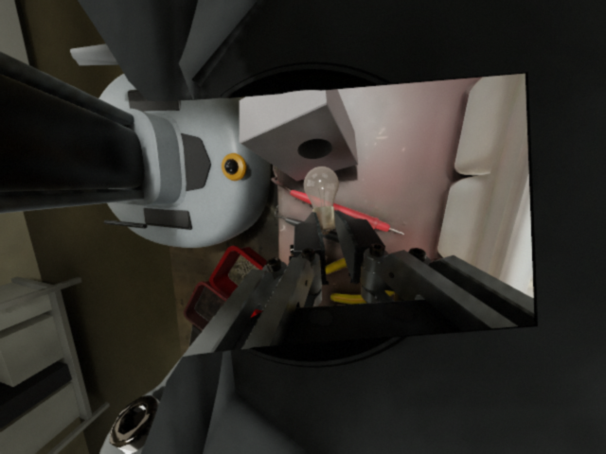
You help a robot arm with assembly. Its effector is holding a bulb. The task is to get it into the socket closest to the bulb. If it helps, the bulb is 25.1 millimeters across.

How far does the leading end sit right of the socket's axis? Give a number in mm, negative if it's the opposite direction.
2.4
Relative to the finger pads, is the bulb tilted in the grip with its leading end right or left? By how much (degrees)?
Left, 1°
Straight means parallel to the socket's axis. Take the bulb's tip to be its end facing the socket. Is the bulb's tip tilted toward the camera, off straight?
Yes.
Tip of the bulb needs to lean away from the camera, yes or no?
Yes
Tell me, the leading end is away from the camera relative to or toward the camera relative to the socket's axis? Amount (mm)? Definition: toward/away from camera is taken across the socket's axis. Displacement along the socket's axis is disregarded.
Toward, 1.1 mm
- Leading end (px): (319, 167)
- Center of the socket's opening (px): (314, 149)
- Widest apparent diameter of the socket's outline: 35 px
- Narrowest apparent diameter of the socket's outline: 20 px
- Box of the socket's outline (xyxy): [297, 138, 332, 158]
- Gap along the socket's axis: 15.0 mm
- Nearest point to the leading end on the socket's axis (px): (316, 168)
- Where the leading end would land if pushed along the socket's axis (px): (318, 148)
